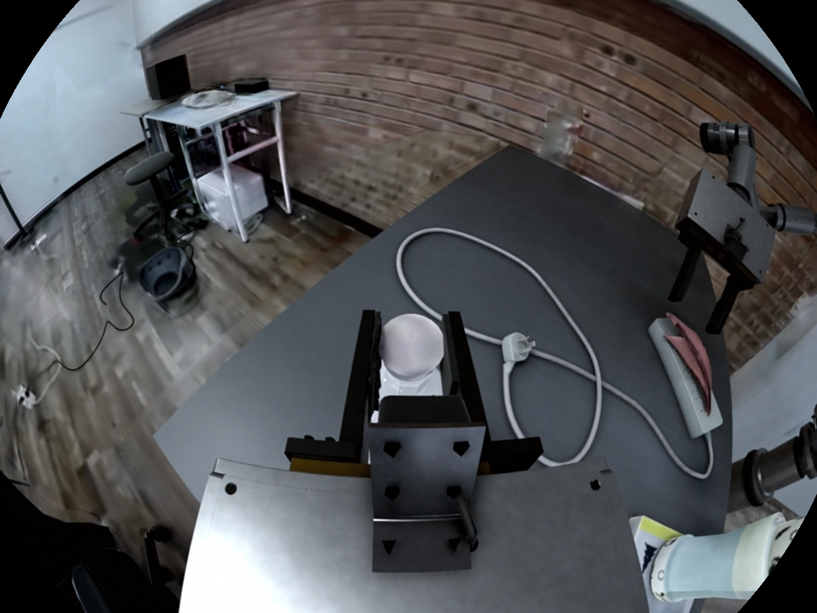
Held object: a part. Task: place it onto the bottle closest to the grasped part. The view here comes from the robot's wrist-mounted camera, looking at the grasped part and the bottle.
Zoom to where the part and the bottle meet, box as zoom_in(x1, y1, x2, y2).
zoom_in(370, 320, 470, 420)
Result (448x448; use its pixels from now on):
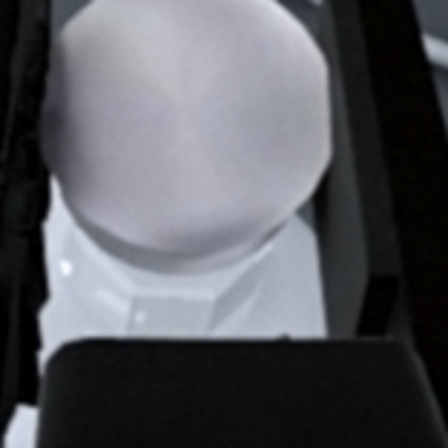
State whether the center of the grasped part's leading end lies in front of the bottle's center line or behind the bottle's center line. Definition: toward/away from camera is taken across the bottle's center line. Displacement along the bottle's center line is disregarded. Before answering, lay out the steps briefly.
Bottom at (179,155), bottle at (172,209)
Gap along the axis ≈ 4.8 mm
Pushed straight on, it lands at (176,173)
Its miss has a component of 35.7 px away from the viewer
Scale that way ≈ 6.83 px/mm
Offset = 35.7 / 6.83 = 5.2 mm
Answer: Behind
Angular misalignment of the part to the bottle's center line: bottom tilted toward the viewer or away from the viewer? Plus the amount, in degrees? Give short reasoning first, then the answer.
If it were straight, the part would be seen about 31° from end-on
It's seen about 19° from end-on
Its top leans 31 - 19 = 12° toward the viewer, so its bottom points away from the viewer
Answer: Away, 12°
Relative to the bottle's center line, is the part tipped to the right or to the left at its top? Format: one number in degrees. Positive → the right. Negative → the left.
-1
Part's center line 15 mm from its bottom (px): (185,112)
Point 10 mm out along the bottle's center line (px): (180,170)
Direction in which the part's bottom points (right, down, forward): [-0.04, 0.47, 0.88]
